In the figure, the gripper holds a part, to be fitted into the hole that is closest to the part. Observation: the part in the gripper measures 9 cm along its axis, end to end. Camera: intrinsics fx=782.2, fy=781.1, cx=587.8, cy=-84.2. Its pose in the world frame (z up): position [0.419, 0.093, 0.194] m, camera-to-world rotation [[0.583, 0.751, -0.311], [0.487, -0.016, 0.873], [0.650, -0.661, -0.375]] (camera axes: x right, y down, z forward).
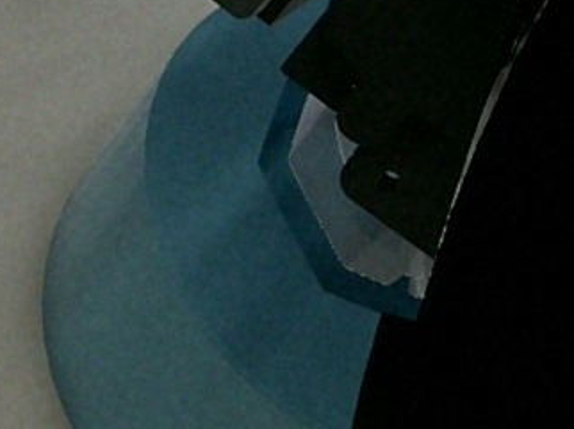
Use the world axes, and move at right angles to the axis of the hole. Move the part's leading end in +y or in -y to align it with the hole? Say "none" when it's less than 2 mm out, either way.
+y
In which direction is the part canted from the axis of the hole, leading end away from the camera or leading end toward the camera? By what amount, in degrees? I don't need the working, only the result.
Away, 0.9°
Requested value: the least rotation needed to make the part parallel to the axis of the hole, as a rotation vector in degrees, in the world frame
[-1, 0, 0]
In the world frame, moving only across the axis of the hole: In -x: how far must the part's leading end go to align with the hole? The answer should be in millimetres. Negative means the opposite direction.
+2
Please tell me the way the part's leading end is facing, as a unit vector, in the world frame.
[0.00, 0.02, -1.00]
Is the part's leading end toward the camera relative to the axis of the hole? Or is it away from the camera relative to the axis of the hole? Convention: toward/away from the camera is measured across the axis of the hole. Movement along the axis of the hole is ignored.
Toward
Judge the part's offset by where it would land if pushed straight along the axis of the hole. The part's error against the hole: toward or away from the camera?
Toward
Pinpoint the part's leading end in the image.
[417, 169]
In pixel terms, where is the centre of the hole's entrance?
[411, 173]
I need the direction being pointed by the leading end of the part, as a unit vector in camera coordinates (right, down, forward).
[-0.64, 0.66, 0.39]
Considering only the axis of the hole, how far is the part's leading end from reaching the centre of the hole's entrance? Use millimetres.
6 mm
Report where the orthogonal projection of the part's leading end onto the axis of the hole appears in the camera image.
[425, 159]
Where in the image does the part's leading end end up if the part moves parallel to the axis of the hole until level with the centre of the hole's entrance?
[403, 183]
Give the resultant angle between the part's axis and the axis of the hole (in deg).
1.0°
